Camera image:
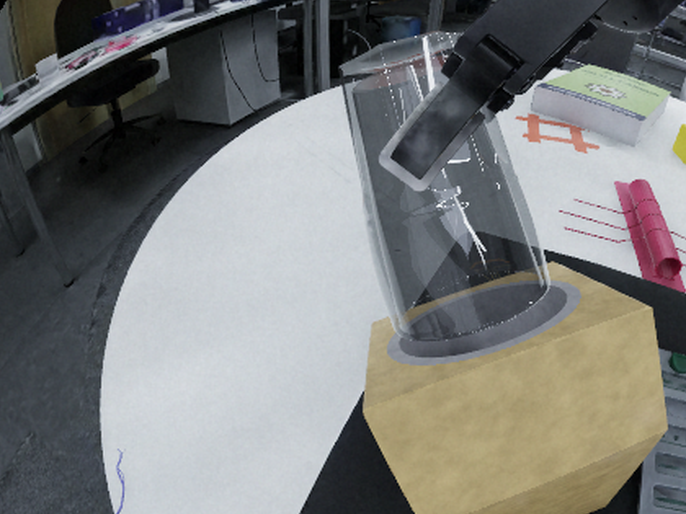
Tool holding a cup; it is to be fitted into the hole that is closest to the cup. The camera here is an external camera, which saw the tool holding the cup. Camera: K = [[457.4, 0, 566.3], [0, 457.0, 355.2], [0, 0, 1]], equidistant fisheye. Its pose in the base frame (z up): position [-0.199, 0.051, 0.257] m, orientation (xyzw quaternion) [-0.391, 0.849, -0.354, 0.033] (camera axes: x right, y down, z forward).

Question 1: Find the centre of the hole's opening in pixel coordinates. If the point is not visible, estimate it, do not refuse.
x=481, y=315
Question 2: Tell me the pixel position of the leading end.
x=471, y=301
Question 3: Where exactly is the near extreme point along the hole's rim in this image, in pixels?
x=491, y=346
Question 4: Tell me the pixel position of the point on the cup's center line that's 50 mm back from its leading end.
x=441, y=201
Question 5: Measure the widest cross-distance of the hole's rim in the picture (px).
175 px
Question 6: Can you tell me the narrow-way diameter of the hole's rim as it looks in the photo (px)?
55 px
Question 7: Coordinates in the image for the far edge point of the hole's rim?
x=474, y=294
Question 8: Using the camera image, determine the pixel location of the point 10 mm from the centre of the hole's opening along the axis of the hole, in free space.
x=475, y=295
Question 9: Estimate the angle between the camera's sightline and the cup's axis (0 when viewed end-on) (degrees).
70°
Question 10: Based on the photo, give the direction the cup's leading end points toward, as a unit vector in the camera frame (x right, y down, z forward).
[0.20, 0.85, 0.49]
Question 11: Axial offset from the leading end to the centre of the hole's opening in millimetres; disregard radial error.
4.3 mm
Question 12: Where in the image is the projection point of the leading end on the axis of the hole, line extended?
x=479, y=307
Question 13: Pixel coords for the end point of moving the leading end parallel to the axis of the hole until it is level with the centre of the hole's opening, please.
x=473, y=309
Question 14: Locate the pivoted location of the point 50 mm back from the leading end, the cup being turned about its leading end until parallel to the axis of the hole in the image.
x=442, y=200
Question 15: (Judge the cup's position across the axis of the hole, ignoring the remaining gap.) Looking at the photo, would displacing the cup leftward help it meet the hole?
No
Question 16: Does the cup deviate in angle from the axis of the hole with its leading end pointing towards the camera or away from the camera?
away
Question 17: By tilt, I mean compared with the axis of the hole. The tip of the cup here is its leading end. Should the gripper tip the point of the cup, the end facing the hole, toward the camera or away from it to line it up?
Toward the camera
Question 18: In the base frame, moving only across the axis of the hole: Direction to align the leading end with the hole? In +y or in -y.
+y
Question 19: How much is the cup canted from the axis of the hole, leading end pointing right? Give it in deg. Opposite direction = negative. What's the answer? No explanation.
0
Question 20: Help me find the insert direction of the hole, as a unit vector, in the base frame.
[-0.56, 0.00, -0.83]
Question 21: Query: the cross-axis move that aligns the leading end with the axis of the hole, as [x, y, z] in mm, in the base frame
[-10.1, 3.7, 6.9]
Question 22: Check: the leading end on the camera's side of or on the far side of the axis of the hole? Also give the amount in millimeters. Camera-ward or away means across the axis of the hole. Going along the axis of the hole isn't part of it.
Hard to tell from this view: somewhere between 4.0 mm to the far side and 15.0 mm to the far side. I'd look again from closer, or from another side.
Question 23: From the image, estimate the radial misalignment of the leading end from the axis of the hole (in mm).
12.8 mm
